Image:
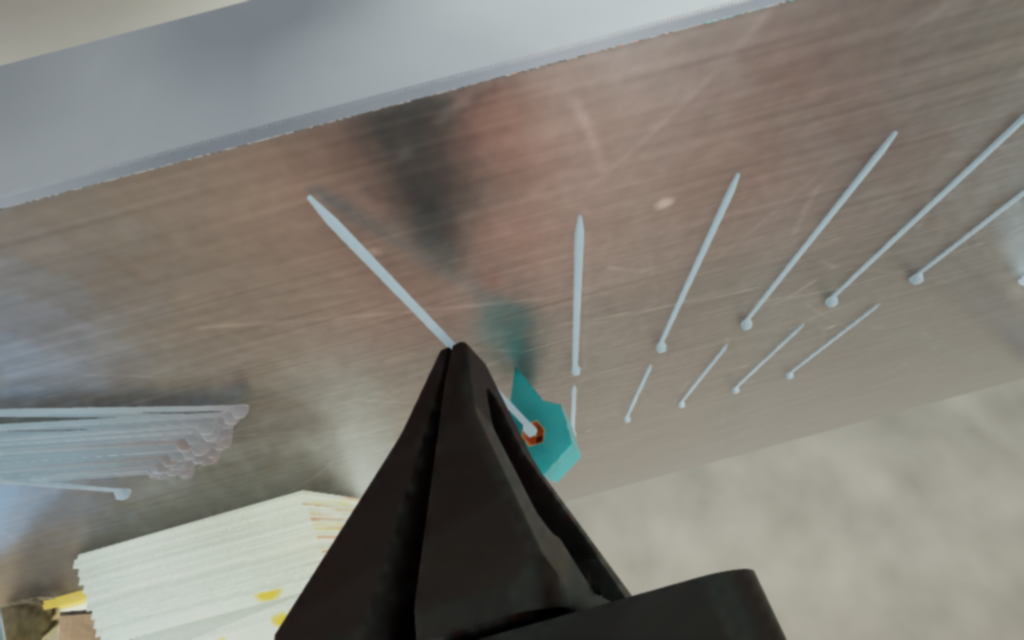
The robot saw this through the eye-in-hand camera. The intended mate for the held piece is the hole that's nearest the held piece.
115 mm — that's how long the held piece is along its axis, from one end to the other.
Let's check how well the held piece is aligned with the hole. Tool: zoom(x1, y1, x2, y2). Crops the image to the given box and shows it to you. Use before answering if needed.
zoom(480, 390, 580, 490)
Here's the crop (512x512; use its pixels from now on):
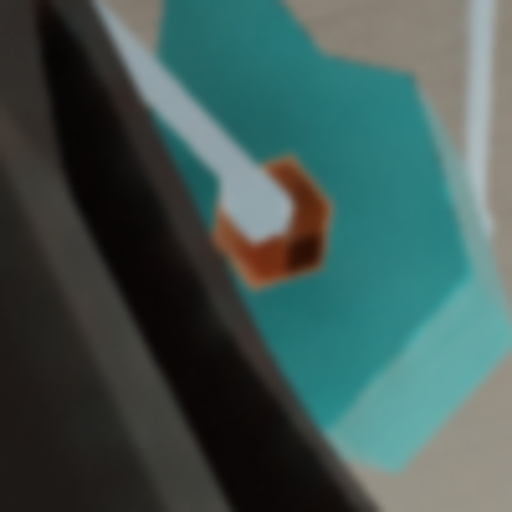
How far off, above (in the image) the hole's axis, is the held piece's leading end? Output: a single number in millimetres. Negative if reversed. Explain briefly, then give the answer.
Leading end at [271, 219], hole at [271, 222]
Gap along the axis ≈ 13.2 mm
Pushed straight in, it lands at [303, 250]
Its miss has a component of 30.2 px down in the image
Scale that way ≈ 12.99 px/mm
Offset = 30.2 / 12.99 = 2.3 mm
Answer: -2.3
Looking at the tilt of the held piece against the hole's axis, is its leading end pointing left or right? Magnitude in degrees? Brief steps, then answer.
Leading end at [271, 219]
10 mm back along its center line: [217, 163]
If it were straight, that would be at [244, 193]
The difference has a component of 28.6 px left
At about 14.12 px/mm, that's 28.6 / 14.12 = 2.0 mm
Its rear end leans asin(2.0 / 10) = 12° that way, so its leading end points right
Answer: 12° right
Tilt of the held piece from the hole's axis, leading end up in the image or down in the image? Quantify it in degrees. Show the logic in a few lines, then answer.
Leading end at [271, 219]
10 mm back along its center line: [217, 163]
If it were straight, that would be at [244, 193]
The difference has a component of 32.3 px up in the image
At about 14.48 px/mm, that's 32.3 / 14.48 = 2.2 mm
Its rear end leans asin(2.2 / 10) = 13° that way, so its leading end points down in the image
Answer: 13° down
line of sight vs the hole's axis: 15°
